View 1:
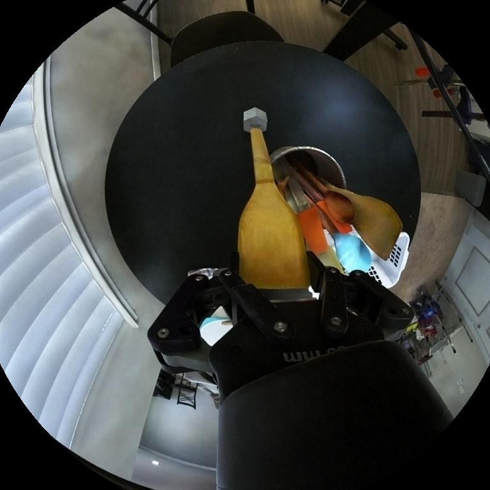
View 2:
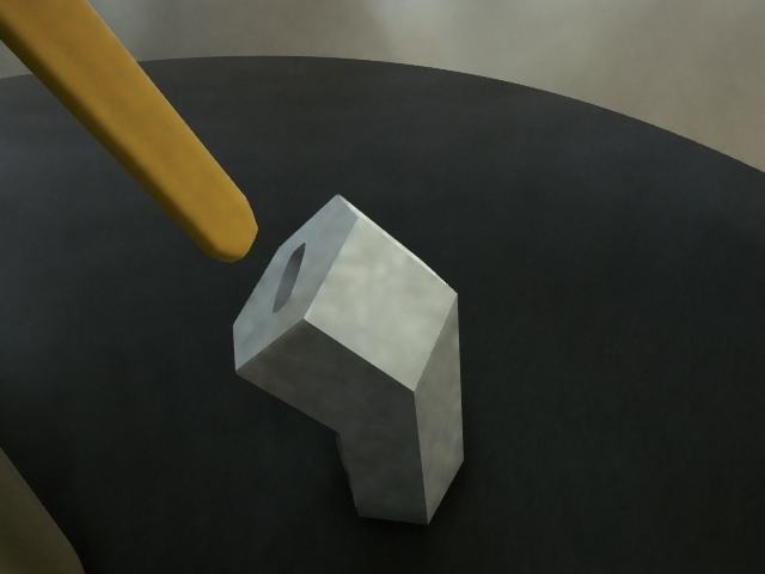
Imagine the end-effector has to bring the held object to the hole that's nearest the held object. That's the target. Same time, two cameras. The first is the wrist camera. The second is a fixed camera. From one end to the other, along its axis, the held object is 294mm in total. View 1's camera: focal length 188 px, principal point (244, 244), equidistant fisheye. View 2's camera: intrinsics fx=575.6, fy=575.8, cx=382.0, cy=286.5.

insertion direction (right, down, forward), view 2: [0.73, 0.54, 0.41]
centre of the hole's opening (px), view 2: (289, 276)
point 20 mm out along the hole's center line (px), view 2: (215, 226)
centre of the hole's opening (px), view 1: (255, 125)
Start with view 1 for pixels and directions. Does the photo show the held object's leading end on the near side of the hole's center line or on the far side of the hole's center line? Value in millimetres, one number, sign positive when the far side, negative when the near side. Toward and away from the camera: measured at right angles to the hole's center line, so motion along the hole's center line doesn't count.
-0.3
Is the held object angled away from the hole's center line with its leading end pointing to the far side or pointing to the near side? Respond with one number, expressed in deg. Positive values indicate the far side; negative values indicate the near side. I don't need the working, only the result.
+16.0
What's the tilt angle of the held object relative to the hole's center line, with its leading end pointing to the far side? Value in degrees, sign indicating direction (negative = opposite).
+16.0
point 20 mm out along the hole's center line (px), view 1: (255, 131)
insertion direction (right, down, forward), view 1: [-0.02, -0.96, 0.28]
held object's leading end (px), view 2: (244, 244)
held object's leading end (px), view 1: (255, 129)
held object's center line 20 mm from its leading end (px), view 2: (181, 174)
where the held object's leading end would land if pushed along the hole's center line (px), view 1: (255, 125)
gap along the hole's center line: 12.7 mm
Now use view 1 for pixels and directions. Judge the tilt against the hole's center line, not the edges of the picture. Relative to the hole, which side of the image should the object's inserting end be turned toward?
Right
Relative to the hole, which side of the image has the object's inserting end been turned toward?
Left
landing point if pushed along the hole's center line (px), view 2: (290, 275)
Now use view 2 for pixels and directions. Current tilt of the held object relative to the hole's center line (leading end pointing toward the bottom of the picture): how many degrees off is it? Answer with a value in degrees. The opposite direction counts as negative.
+12.2
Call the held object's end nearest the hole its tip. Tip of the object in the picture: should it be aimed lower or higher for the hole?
higher
